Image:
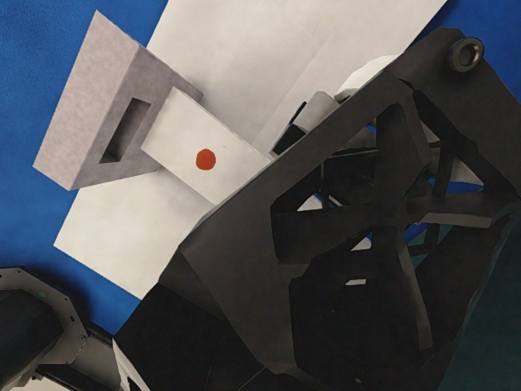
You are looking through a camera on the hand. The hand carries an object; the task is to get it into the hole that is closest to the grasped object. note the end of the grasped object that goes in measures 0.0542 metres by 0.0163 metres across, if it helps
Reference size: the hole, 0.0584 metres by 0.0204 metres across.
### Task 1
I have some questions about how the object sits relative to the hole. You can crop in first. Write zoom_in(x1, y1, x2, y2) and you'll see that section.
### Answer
zoom_in(20, 0, 280, 260)
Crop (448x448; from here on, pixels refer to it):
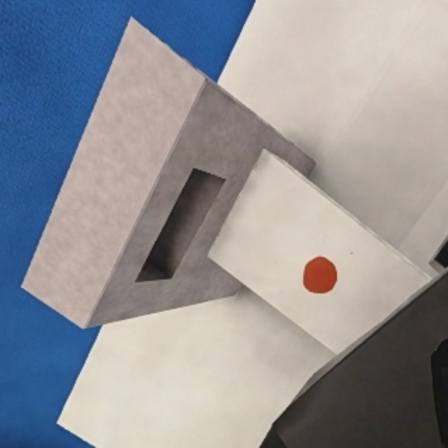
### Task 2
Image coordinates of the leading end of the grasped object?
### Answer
(245, 207)
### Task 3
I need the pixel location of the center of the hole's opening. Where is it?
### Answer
(181, 229)
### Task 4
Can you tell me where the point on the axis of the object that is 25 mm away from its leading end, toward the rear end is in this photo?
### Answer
(289, 241)
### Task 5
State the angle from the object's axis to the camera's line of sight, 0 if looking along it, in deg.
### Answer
59
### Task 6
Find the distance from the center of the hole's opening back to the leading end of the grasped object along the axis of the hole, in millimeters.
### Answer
15.2
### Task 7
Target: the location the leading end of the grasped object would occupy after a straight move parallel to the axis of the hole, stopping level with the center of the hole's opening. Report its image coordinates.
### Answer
(217, 185)
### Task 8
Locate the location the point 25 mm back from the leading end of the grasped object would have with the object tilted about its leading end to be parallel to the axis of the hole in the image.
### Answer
(290, 242)
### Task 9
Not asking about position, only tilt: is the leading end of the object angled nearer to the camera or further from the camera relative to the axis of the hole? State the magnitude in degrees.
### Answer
4 degrees further
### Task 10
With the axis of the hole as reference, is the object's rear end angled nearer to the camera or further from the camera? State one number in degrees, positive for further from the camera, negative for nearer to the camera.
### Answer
-4
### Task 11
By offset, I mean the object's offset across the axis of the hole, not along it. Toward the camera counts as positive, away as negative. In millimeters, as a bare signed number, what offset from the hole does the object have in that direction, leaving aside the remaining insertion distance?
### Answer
1.8
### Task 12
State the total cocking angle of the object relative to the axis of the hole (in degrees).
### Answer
4
